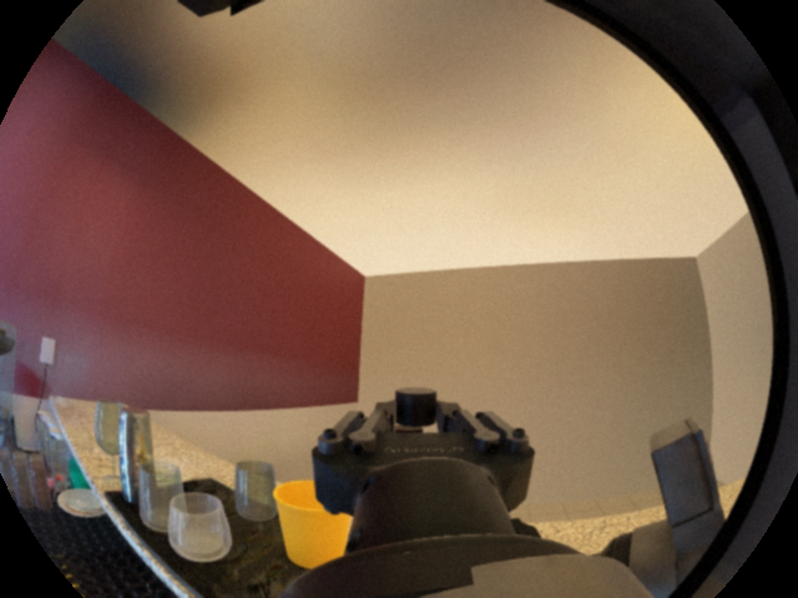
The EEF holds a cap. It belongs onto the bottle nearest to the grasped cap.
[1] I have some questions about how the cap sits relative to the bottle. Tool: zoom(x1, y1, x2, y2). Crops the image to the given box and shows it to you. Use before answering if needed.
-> zoom(350, 340, 480, 470)
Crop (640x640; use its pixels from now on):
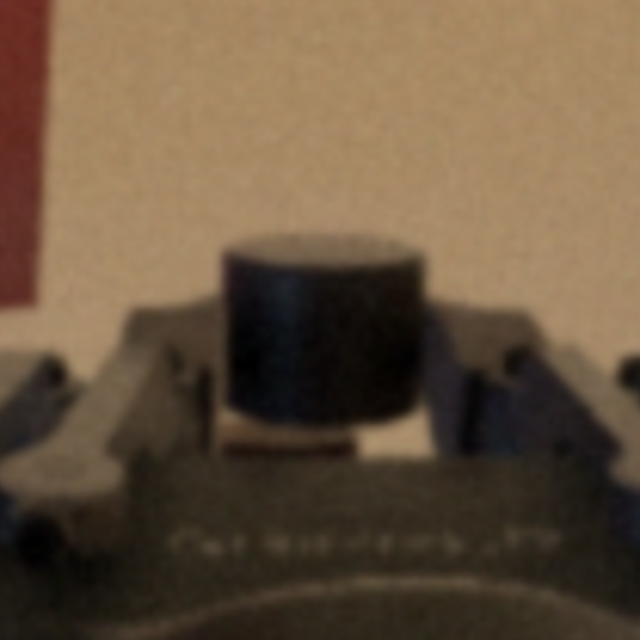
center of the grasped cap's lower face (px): (321, 400)
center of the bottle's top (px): (270, 432)
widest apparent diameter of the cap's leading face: 203 px
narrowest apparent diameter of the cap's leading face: 55 px
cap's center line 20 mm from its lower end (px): (324, 274)
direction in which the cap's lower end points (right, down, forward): [-0.02, 0.99, -0.13]
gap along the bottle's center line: 6.0 mm
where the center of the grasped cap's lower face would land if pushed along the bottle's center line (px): (319, 438)
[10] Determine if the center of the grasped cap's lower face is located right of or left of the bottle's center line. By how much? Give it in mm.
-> right, 7.6 mm
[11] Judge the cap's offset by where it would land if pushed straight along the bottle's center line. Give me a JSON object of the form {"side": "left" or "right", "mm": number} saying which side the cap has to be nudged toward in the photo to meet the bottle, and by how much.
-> {"side": "left", "mm": 7.6}
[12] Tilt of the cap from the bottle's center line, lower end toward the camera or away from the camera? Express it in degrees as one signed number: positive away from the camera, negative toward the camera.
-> 8
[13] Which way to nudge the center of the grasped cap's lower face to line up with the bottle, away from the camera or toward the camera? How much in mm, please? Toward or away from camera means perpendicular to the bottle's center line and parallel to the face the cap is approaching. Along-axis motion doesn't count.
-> Hard to tell from this view: somewhere between 6.0 mm toward and 18.0 mm away. I'd look again from closer, or from another side.
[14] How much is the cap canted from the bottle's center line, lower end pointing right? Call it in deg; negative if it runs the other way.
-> 1
